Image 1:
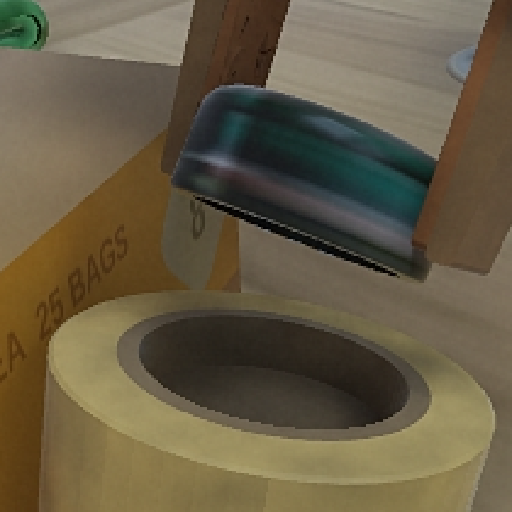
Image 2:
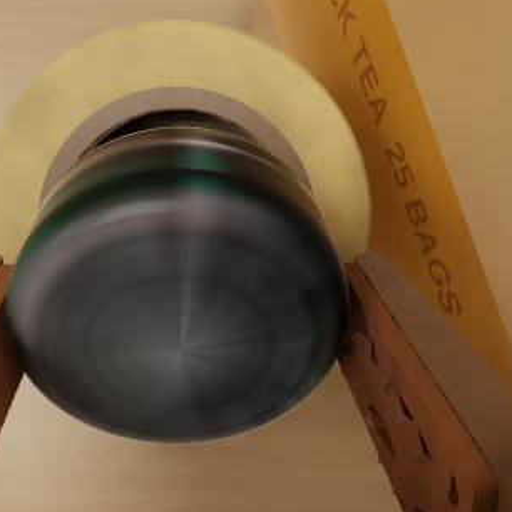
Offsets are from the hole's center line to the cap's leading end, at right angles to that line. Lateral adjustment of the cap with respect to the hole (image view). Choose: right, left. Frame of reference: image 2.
Left

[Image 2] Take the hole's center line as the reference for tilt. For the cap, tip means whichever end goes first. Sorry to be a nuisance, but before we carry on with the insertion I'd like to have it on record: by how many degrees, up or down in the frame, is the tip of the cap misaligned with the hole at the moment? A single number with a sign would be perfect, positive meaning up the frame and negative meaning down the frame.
+20°

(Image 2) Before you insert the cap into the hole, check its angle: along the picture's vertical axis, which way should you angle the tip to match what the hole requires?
Down
